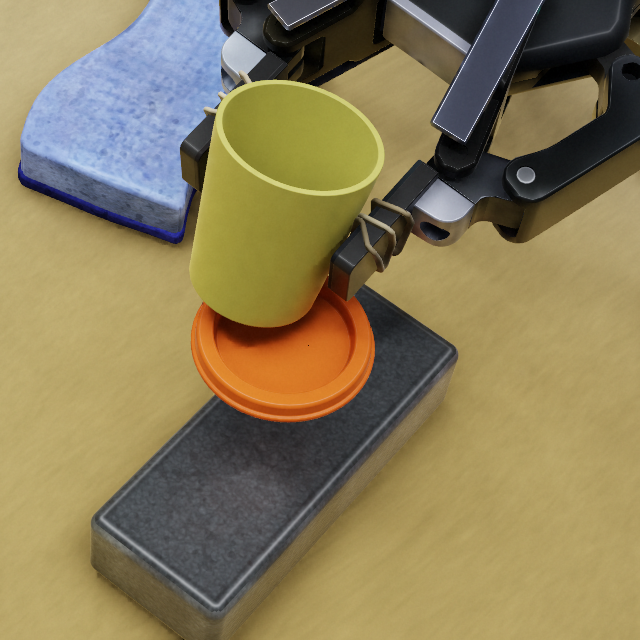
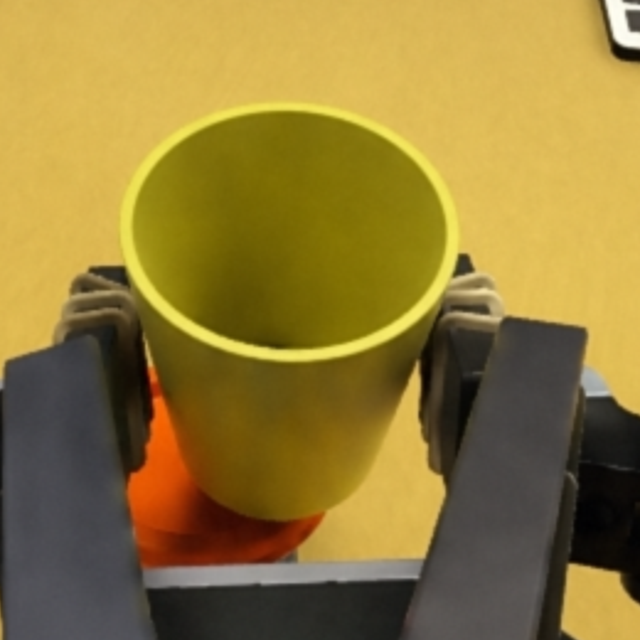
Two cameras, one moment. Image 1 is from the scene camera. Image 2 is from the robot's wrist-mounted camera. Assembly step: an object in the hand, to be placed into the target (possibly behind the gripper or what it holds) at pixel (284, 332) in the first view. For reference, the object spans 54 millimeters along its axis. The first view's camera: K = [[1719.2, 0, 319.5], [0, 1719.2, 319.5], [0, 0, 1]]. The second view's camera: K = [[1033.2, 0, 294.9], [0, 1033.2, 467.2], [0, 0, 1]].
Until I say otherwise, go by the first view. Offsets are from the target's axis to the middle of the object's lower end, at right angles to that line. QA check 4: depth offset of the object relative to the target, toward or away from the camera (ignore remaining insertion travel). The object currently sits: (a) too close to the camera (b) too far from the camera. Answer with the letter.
b

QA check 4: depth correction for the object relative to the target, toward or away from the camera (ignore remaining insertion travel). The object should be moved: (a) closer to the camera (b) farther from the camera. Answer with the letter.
a

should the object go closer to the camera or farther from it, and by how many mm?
closer to the camera, 9.9 mm

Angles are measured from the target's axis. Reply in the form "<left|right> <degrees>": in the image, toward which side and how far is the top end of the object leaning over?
right 8

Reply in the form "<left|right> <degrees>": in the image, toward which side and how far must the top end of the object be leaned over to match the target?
left 8

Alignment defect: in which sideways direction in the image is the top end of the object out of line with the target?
Right

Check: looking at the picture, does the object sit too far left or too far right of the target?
Too far left

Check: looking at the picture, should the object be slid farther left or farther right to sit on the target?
Farther right

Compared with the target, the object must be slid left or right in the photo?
Right

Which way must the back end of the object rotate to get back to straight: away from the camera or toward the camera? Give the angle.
Toward the camera, 11°

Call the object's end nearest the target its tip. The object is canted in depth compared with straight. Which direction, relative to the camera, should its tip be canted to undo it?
Away from the camera
